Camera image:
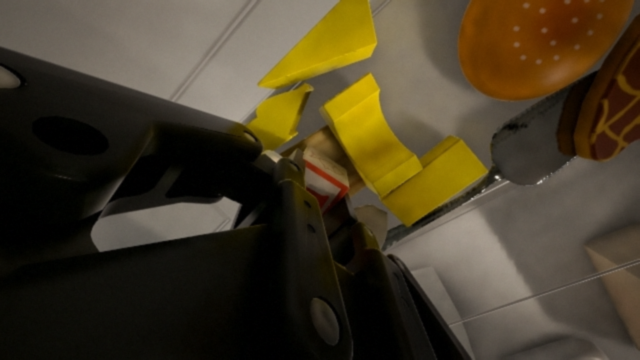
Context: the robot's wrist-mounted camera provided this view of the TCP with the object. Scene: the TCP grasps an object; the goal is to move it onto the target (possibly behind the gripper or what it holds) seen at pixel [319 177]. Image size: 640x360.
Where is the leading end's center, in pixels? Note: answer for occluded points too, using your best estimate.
(315, 174)

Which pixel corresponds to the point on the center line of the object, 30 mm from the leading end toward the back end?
(311, 193)

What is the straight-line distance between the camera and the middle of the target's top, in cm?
14.6 cm

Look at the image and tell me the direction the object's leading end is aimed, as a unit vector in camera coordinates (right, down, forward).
[0.05, -0.36, 0.93]

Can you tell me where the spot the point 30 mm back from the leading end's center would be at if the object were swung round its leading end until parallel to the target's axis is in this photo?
(307, 193)

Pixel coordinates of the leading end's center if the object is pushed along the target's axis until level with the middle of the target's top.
(316, 173)

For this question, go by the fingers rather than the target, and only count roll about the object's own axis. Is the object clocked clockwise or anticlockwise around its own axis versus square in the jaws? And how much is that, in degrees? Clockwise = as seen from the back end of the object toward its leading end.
anticlockwise, 10°

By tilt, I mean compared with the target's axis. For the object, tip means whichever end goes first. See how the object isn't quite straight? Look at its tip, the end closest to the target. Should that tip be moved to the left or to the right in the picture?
Right

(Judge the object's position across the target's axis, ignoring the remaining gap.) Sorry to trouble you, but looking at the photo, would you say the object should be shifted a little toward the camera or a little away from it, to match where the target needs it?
away

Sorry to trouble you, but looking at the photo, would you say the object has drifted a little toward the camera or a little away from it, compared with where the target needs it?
toward

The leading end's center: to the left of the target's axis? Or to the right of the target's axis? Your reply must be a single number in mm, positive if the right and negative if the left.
-2.9

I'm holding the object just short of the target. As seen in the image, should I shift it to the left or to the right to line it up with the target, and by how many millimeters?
To the right, 2.9 mm
